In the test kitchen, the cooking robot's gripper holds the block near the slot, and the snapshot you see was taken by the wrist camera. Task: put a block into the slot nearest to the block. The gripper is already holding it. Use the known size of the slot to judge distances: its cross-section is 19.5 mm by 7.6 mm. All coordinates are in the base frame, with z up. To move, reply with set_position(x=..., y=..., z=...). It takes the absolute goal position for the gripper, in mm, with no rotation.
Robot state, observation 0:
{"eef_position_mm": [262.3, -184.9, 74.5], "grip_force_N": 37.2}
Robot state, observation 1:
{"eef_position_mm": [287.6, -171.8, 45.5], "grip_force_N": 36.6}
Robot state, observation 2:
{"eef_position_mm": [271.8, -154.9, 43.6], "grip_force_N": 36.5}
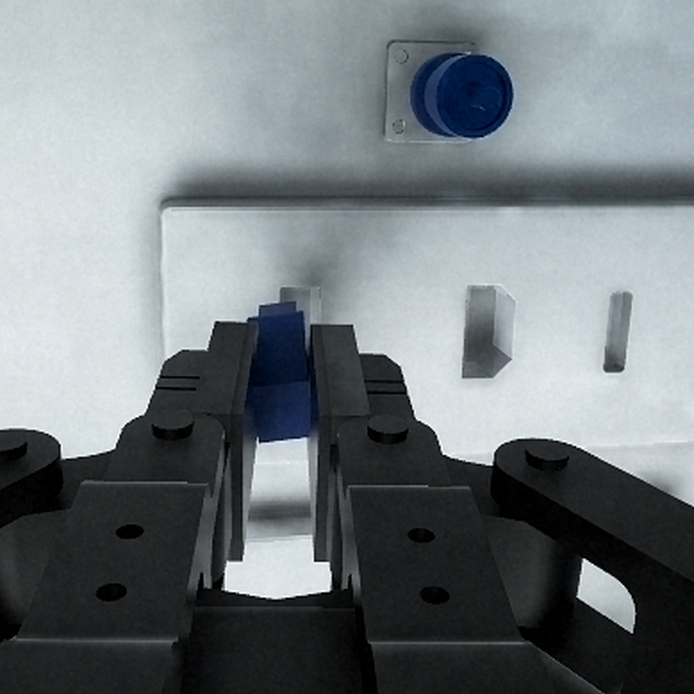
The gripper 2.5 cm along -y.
set_position(x=271.8, y=-179.9, z=43.6)
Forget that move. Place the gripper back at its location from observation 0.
set_position(x=262.3, y=-184.9, z=74.5)
